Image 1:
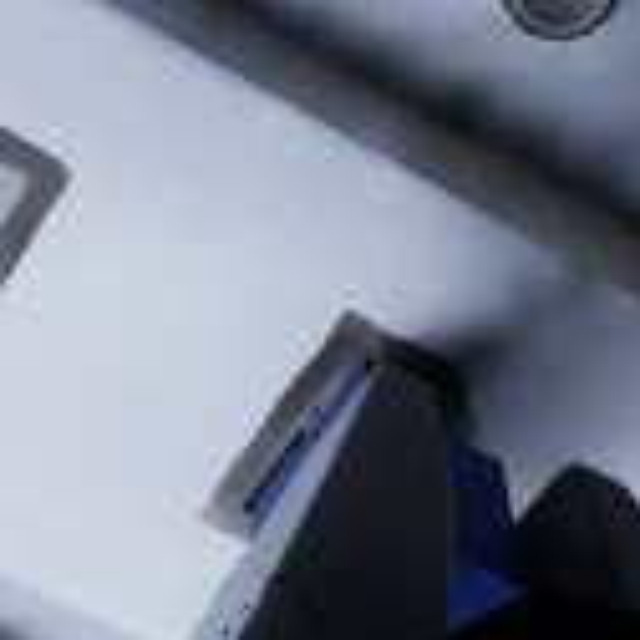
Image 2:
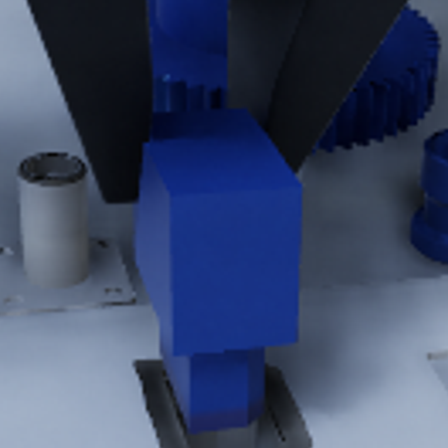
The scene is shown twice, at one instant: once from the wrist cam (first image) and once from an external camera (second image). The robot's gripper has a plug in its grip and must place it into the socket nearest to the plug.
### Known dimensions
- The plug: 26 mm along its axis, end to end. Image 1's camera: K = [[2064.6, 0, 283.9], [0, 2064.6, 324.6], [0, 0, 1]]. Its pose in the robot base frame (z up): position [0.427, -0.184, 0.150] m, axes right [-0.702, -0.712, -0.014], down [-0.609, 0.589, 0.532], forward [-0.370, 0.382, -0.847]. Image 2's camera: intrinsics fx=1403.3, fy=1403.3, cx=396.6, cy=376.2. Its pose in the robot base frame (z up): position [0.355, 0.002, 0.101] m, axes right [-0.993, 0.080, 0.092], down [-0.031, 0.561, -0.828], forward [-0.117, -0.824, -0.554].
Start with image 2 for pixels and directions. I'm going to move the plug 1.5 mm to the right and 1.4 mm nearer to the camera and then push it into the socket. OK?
Not yet. Tilt the plug's back end 4 degrees nearer to the camera, pivoting on its leading end. Then make that move, and guide it straight in.
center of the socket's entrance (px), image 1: [350, 457]
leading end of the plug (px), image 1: [350, 454]
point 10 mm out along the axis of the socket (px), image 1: [352, 533]
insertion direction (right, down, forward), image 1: [0.01, -0.53, 0.85]
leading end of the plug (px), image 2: [211, 387]
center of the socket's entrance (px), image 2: [225, 414]
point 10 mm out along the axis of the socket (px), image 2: [227, 333]
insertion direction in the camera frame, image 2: [-0.09, 0.83, 0.55]
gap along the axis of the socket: 2.4 mm
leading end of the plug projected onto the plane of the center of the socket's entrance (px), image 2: [211, 406]
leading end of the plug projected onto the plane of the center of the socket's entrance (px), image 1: [349, 436]
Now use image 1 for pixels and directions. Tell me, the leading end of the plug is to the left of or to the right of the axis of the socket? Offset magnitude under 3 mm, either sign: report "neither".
neither
